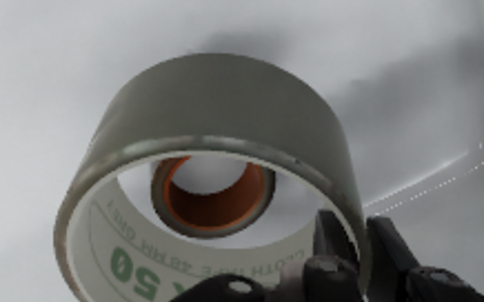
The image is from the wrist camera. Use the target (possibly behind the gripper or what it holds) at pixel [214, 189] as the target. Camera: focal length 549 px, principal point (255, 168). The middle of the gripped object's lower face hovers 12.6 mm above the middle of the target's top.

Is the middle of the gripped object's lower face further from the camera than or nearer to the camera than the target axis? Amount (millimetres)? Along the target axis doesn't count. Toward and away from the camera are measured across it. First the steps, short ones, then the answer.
Leading end at (224, 168), target at (214, 189)
Gap along the axis ≈ 12.6 mm
Pushed straight on, it lands at (219, 151)
Its miss has a component of 35.9 px nearer to the camera
Scale that way ≈ 2.3 px/mm
Offset = 35.9 / 2.3 = 15.6 mm
Final answer: 15.6 mm nearer
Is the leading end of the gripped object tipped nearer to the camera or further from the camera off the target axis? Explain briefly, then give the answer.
Leading end at (224, 168)
30 mm back along its center line: (218, 226)
If it were straight, that would be at (239, 218)
The difference has a component of 4.3 px further from the camera
At about 2.68 px/mm, that's 4.3 / 2.68 = 1.6 mm
Its rear end leans asin(1.6 / 30) = 3° that way, so its leading end points nearer to the camera
Final answer: nearer
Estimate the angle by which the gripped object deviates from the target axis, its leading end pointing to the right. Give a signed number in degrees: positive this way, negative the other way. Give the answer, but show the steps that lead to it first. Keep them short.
Leading end at (224, 168)
30 mm back along its center line: (218, 226)
If it were straight, that would be at (239, 218)
The difference has a component of 22.0 px to the left
At about 3.34 px/mm, that's 22.0 / 3.34 = 6.6 mm
Its rear end leans asin(6.6 / 30) = 13° that way, so its leading end points to the right
Final answer: 13
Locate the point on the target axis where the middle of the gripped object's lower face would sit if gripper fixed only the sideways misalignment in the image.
(219, 208)
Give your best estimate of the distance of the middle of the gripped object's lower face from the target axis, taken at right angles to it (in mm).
16.5
